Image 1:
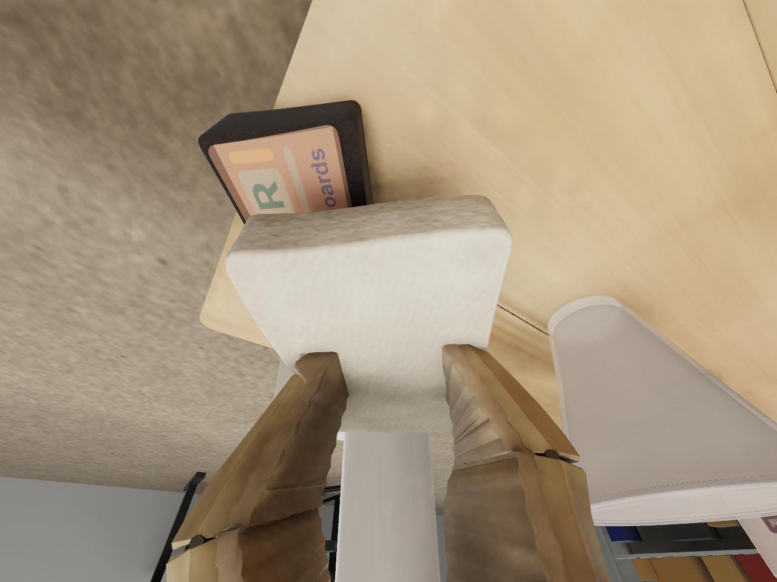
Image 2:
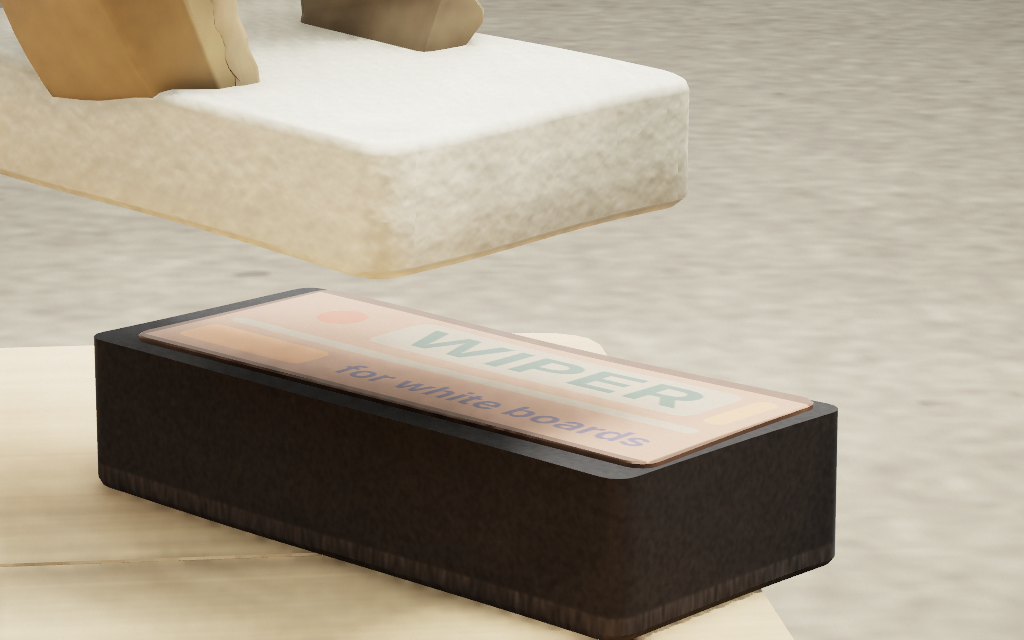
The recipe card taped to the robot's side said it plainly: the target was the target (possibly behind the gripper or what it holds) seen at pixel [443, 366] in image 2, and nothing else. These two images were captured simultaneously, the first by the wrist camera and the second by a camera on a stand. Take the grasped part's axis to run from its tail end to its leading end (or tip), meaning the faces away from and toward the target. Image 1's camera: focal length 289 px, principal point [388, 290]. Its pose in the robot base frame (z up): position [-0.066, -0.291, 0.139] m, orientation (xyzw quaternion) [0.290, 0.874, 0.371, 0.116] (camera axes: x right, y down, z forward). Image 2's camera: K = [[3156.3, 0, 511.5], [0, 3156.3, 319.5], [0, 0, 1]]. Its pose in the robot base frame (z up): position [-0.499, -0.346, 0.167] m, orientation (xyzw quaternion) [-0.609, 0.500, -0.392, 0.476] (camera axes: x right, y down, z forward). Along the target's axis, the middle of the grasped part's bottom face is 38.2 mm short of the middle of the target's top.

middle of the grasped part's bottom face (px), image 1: [385, 331]
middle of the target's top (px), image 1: [320, 268]
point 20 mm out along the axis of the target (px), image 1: [314, 297]
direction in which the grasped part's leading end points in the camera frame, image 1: [-0.03, -0.68, 0.74]
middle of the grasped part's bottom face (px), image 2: [283, 172]
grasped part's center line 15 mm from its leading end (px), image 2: [284, 83]
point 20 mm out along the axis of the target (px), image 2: [443, 253]
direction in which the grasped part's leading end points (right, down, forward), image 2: [-0.03, 0.96, 0.29]
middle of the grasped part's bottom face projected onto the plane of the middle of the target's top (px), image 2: [287, 397]
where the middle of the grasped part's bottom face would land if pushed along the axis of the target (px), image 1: [385, 271]
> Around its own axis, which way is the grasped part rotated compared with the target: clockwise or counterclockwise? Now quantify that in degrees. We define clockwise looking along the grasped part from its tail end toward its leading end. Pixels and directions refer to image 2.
1.6° counterclockwise
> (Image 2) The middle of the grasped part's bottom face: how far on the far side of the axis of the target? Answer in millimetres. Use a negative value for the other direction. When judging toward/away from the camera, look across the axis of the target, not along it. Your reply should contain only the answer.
-19.3
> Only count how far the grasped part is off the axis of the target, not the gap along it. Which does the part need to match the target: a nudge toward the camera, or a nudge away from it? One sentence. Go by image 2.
It needs a nudge away from the camera.
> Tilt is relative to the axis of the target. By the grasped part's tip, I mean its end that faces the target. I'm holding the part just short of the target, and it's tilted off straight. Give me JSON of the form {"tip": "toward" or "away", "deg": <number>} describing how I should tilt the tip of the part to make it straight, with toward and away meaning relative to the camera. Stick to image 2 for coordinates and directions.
{"tip": "toward", "deg": 2.9}
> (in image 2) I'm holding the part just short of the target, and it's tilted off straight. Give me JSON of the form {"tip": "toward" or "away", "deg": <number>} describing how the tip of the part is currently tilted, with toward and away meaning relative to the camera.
{"tip": "away", "deg": 2.9}
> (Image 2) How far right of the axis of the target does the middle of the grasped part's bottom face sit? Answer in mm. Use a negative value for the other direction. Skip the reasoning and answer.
-26.7
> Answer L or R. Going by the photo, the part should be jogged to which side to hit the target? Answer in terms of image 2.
R
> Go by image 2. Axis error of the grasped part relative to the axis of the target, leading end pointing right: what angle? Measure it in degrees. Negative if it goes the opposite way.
-1.4
